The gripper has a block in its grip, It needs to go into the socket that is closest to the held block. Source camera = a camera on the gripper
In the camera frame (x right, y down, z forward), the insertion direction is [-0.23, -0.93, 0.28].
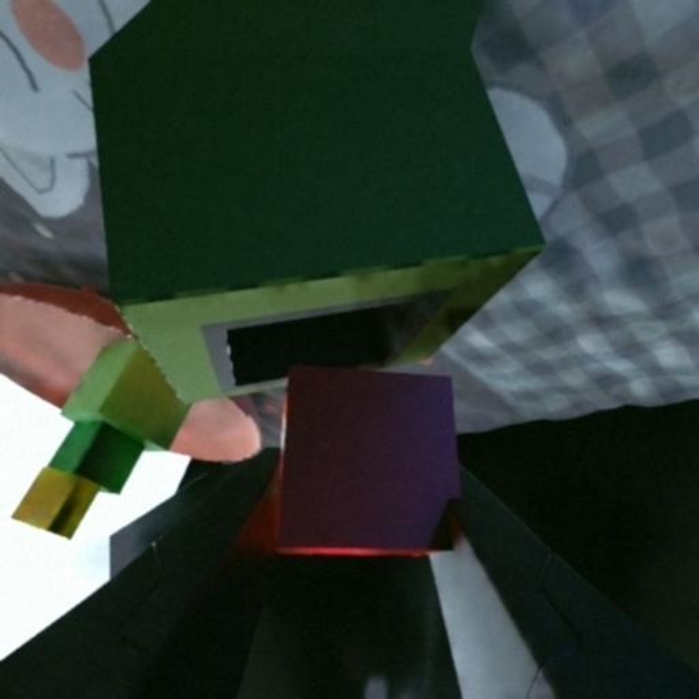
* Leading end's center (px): [357, 396]
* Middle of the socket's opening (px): [321, 348]
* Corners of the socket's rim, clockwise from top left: [223, 330], [433, 298], [385, 360], [235, 387]
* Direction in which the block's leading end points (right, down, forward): [0.01, -0.91, 0.41]
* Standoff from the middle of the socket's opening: 7.3 mm
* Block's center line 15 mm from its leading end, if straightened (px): [375, 468]
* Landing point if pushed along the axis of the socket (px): [349, 363]

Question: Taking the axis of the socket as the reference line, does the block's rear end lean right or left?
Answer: Left

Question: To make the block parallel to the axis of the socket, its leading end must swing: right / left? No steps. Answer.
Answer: Left

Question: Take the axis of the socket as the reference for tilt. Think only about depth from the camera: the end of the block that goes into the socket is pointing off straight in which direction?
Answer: Away from the camera

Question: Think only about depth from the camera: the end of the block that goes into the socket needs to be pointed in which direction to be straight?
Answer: Toward the camera

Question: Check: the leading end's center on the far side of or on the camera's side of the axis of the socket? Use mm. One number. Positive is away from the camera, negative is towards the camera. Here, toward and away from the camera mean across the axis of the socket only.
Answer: 15.0

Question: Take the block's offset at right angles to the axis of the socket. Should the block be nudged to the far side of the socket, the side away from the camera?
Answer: No

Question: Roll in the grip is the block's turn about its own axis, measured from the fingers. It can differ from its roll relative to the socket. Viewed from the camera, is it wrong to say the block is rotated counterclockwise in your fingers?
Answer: Yes

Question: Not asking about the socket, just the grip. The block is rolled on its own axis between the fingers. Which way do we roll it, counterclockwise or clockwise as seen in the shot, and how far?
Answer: Counterclockwise, 10°

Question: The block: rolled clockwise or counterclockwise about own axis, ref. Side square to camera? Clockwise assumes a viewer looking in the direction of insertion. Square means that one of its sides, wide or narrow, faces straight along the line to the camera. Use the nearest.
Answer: Clockwise
